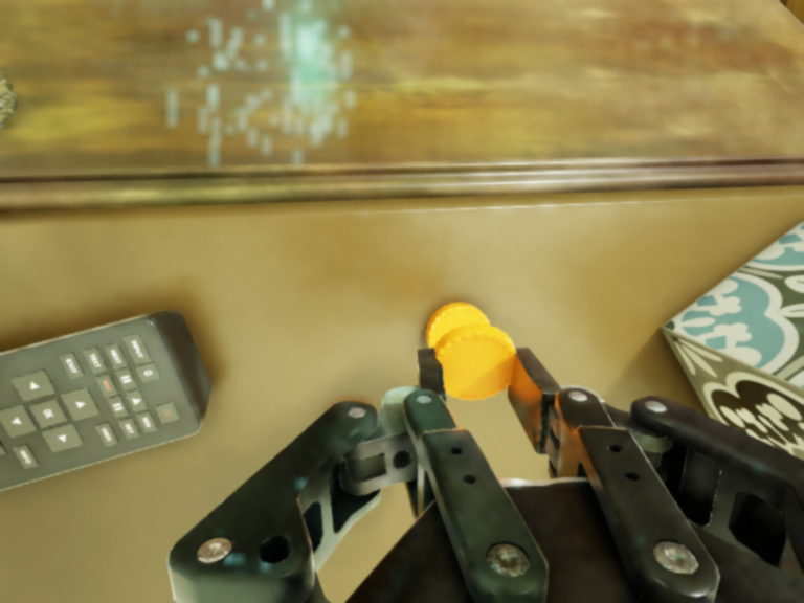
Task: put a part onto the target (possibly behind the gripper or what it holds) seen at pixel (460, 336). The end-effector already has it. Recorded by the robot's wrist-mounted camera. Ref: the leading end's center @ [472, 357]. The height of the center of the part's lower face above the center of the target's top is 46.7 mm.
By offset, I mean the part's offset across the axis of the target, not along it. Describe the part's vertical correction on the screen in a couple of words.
Move it down

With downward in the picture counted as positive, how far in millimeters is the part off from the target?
-9.4 mm

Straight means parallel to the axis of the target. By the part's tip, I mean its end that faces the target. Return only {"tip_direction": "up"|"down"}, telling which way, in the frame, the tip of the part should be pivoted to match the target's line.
{"tip_direction": "down"}

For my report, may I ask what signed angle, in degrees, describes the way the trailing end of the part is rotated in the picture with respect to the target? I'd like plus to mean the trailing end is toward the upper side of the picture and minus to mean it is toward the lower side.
-15°

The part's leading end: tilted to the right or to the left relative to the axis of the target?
right

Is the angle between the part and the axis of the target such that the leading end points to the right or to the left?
right
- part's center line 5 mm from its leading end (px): [474, 366]
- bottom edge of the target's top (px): [459, 367]
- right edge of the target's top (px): [491, 335]
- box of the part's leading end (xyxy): [430, 322, 514, 389]
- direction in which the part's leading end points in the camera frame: [-0.01, -0.51, 0.86]
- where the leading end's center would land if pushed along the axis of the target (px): [441, 319]
